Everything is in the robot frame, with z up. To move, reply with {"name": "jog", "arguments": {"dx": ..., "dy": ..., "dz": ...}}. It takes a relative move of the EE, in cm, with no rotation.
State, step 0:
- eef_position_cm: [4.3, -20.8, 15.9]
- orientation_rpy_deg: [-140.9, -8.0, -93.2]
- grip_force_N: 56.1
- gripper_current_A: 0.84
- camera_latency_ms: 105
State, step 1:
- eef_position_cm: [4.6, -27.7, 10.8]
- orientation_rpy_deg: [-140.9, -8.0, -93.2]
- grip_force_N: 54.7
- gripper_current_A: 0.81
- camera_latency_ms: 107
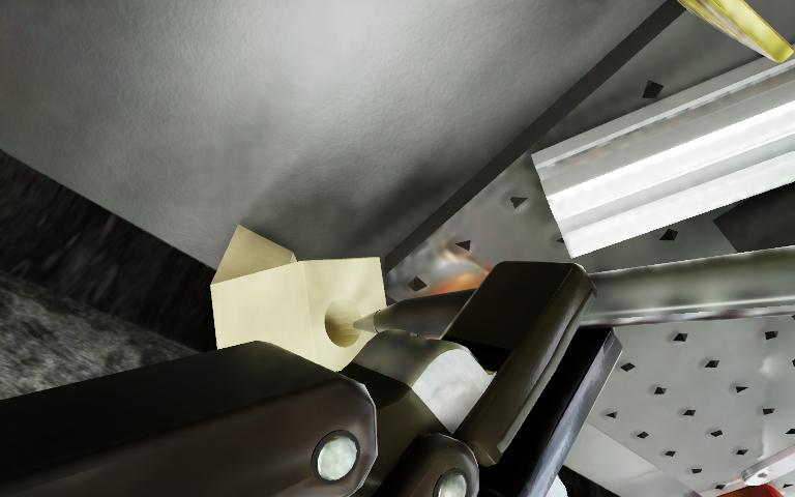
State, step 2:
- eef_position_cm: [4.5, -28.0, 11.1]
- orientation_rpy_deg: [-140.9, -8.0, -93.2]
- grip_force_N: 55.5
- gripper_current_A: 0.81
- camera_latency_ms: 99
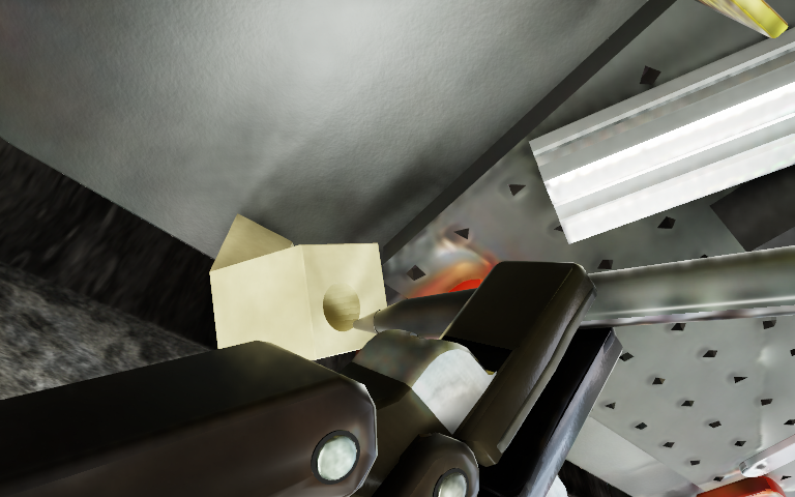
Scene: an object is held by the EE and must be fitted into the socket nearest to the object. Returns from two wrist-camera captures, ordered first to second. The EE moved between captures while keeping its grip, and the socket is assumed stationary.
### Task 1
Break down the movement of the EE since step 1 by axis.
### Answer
[-0.1, -0.3, 0.3]
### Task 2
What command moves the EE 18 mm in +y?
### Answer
{"name": "jog", "arguments": {"dx": 0.0, "dy": 1.8, "dz": 0.0}}
